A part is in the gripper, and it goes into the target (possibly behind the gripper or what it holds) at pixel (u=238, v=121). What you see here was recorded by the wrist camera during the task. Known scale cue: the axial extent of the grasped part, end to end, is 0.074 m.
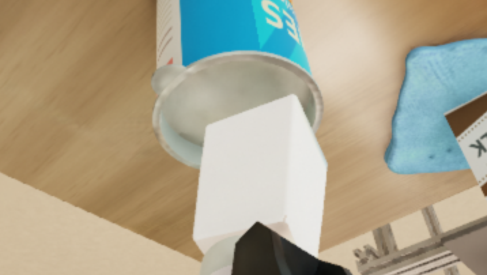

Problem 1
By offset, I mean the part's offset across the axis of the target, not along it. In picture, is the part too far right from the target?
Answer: Yes
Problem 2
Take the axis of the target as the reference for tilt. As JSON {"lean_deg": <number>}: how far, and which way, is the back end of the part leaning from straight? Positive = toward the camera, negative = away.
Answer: {"lean_deg": 17}
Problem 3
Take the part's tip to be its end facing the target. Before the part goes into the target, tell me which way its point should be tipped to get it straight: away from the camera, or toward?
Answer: Toward
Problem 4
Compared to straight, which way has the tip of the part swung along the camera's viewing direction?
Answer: Away from the camera
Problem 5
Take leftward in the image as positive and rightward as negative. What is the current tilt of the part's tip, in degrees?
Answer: -9°
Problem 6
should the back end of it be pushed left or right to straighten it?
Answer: right
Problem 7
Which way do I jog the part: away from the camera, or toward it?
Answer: away
